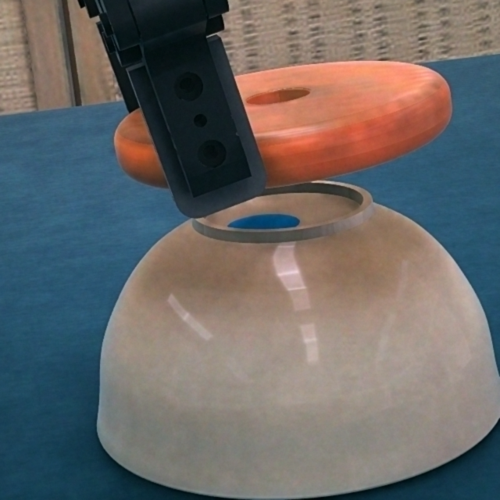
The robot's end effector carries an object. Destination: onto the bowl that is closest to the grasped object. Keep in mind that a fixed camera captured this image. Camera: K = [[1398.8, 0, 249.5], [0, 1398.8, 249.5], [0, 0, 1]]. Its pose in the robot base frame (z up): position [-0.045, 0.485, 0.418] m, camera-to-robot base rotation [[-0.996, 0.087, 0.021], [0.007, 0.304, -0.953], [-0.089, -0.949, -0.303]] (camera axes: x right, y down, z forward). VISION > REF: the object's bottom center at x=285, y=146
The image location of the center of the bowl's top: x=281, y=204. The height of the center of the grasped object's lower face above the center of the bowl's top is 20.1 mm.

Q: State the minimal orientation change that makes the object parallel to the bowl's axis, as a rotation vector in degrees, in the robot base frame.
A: [0, -4, 0]
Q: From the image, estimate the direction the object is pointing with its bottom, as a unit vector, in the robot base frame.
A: [-0.07, 0.00, -1.00]
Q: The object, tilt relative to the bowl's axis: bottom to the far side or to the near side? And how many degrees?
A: 0 degrees
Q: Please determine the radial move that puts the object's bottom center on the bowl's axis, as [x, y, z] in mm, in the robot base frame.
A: [2.3, -15.3, 0.0]
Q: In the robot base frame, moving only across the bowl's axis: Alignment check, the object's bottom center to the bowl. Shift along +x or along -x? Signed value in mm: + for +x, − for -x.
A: +2.3
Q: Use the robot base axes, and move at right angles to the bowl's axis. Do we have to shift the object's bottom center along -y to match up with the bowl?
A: Yes
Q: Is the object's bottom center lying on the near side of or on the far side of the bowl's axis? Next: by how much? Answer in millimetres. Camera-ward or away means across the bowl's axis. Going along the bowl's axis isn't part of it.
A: Near side, 15.3 mm
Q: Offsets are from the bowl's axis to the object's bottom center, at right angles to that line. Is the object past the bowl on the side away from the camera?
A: No
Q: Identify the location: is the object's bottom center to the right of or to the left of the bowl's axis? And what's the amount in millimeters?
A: Right, 2.4 mm
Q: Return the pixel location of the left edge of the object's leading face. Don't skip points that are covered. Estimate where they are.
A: x=126, y=170
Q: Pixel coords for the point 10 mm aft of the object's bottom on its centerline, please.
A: x=280, y=109
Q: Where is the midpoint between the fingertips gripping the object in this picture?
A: x=202, y=177
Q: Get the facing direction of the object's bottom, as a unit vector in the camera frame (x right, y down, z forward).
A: [0.15, 0.94, 0.30]
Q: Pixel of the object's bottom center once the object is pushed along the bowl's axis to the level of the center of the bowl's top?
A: x=292, y=219
